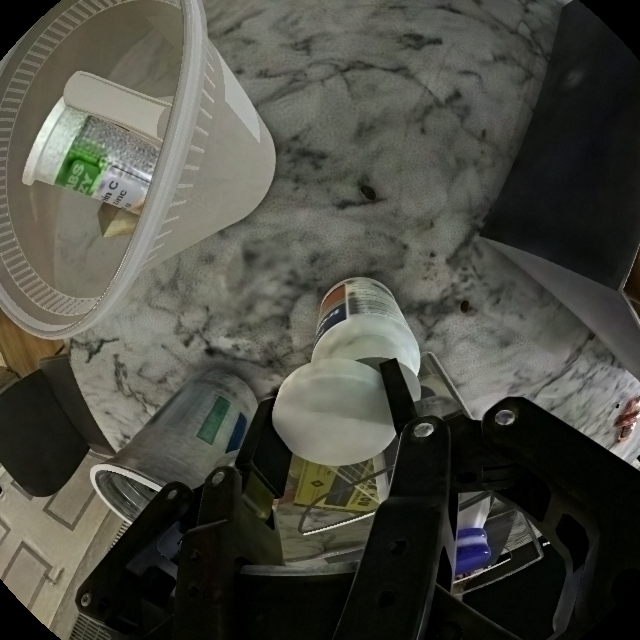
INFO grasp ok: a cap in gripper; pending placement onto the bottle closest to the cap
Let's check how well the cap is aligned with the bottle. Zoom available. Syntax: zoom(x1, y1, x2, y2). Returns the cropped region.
zoom(220, 250, 530, 560)
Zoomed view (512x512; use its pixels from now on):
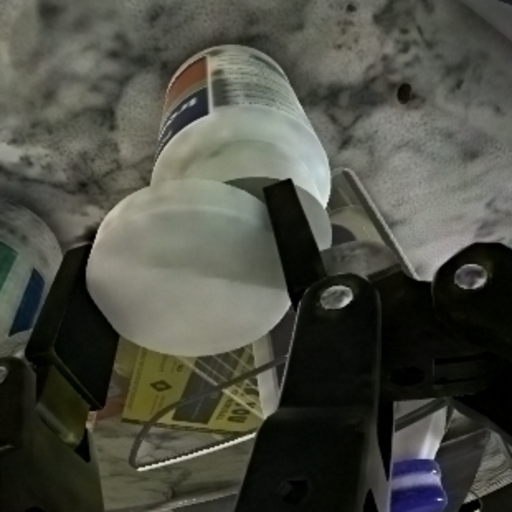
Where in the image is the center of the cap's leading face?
[191, 262]
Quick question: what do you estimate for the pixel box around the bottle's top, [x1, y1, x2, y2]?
[166, 178, 331, 305]
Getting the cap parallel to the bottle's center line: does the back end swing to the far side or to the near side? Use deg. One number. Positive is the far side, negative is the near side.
1
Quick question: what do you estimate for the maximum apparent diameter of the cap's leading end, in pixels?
195 px
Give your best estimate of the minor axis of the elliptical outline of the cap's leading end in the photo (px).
148 px
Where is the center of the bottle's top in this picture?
[250, 249]
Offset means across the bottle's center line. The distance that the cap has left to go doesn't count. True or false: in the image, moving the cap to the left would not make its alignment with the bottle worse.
False
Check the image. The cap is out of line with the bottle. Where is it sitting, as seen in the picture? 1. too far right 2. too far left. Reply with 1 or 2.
2
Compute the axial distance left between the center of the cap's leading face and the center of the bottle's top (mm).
3.0 mm
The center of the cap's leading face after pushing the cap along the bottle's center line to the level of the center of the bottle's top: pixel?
[191, 254]
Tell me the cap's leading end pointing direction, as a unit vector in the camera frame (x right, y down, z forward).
[0.07, -0.38, 0.92]
